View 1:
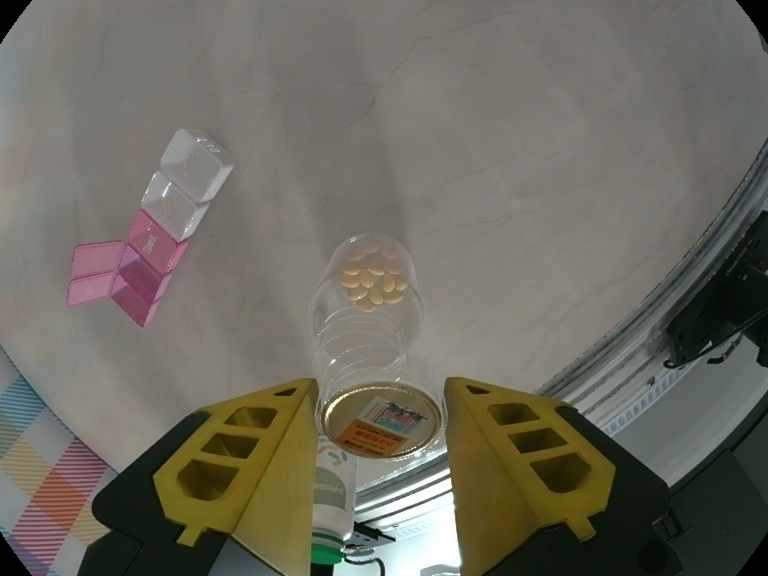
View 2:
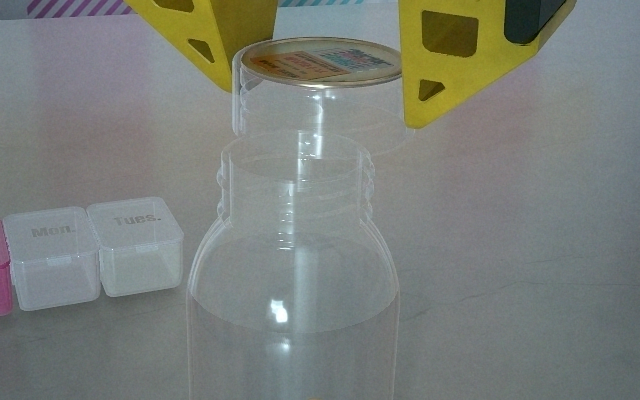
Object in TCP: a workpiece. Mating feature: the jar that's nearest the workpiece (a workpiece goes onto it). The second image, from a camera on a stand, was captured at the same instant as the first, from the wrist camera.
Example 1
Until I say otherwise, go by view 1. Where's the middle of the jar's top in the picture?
(359, 369)
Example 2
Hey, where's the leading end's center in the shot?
(381, 391)
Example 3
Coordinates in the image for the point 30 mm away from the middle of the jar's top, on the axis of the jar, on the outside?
(352, 438)
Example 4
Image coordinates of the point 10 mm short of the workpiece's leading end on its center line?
(381, 414)
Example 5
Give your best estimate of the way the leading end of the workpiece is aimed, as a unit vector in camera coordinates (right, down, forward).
[0.01, -0.41, 0.91]
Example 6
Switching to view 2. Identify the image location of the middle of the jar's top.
(296, 153)
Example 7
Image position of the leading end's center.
(323, 126)
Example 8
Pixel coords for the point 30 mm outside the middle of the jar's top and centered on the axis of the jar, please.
(298, 20)
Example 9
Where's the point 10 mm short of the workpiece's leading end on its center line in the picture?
(324, 81)
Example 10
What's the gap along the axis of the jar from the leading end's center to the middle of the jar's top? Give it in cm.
0.8 cm
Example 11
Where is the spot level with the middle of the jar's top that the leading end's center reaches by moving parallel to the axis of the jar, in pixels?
(322, 163)
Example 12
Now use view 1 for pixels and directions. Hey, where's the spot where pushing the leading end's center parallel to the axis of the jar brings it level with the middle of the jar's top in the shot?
(382, 375)
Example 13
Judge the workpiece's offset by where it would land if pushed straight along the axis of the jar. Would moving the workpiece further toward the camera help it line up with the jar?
Yes
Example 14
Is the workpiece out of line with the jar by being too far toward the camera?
No
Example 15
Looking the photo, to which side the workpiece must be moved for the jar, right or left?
Left
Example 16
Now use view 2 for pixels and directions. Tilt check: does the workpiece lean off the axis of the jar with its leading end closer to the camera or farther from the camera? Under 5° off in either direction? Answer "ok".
ok
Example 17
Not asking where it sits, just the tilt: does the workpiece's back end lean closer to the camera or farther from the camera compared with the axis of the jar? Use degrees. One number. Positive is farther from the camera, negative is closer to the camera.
0
